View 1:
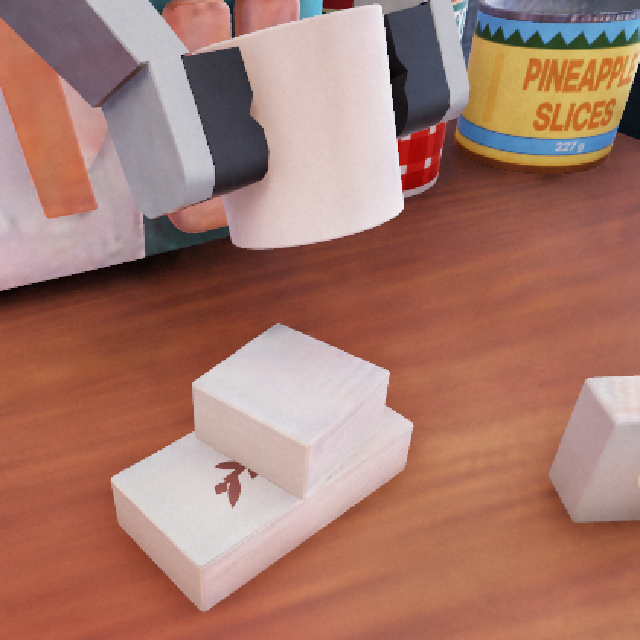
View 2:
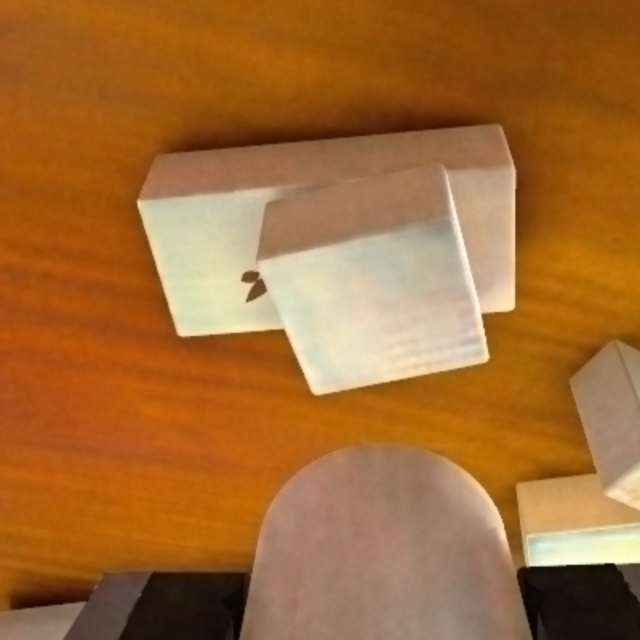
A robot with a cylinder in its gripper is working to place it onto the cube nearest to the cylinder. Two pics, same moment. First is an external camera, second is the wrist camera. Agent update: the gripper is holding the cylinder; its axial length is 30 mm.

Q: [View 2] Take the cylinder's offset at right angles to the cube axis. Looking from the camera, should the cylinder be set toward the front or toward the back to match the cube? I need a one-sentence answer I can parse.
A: It should be set toward the front.
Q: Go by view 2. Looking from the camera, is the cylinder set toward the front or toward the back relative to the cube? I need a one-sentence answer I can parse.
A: It is set toward the back.
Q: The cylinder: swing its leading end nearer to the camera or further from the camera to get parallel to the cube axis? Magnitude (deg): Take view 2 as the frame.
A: Nearer, 19 deg
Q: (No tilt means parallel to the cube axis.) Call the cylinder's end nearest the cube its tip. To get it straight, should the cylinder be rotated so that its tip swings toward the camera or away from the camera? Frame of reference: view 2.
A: Toward the camera
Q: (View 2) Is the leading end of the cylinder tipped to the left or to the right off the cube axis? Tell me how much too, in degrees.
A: 0 deg
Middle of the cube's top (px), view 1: x=291, y=376
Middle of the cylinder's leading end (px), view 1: x=315, y=224
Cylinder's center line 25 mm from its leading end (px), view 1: x=289, y=63
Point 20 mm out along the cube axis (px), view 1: x=295, y=292
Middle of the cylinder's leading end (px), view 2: x=382, y=552
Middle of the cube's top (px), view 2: x=377, y=314
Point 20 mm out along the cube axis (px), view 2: x=381, y=419
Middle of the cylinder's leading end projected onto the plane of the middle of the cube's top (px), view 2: x=375, y=337
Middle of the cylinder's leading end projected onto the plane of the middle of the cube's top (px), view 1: x=304, y=388
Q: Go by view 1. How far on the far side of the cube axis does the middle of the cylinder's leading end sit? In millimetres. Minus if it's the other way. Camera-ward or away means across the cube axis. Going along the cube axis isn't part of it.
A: -4
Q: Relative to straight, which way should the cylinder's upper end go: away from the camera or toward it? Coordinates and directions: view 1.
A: Its upper end should go toward the camera.
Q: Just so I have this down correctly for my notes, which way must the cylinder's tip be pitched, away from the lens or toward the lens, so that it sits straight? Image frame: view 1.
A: Away
